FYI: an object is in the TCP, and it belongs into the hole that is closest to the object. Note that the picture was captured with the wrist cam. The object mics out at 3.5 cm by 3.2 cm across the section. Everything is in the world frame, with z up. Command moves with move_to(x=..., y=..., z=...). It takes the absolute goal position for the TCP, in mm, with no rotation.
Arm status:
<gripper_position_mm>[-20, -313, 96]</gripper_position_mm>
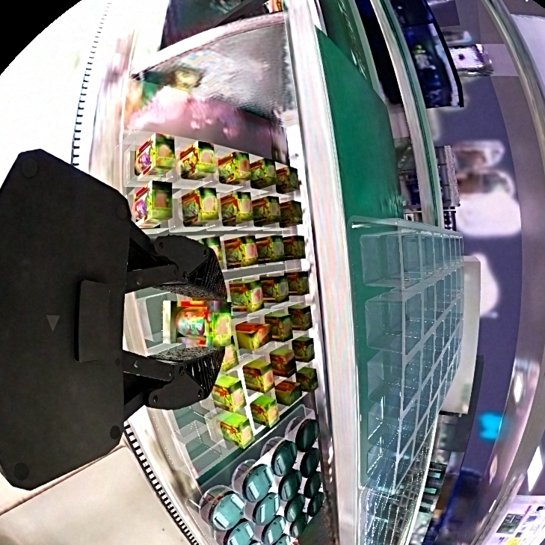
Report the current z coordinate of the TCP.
96
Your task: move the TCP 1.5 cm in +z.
move_to(x=-20, y=-313, z=111)
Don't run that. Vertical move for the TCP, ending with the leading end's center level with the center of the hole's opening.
move_to(x=-20, y=-313, z=78)
